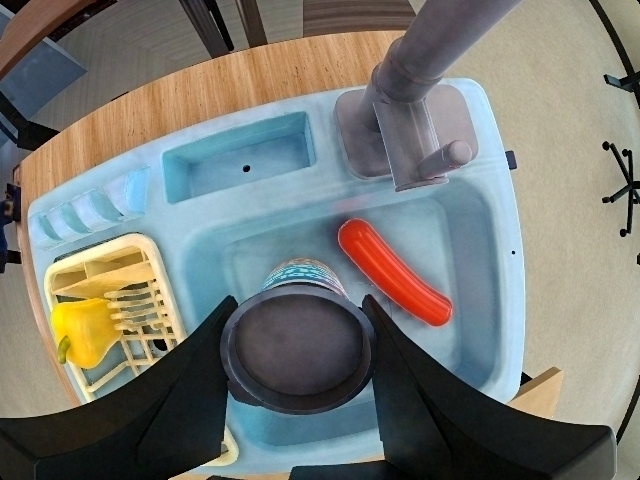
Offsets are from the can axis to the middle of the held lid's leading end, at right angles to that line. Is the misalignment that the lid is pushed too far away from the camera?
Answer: No
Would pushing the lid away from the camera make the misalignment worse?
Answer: No
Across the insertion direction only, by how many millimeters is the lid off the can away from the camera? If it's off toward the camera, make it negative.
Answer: -3.3 mm
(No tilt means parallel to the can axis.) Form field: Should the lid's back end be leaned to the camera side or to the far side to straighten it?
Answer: The back end should be leaned 7° to the camera side.
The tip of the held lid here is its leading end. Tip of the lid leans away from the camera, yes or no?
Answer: No
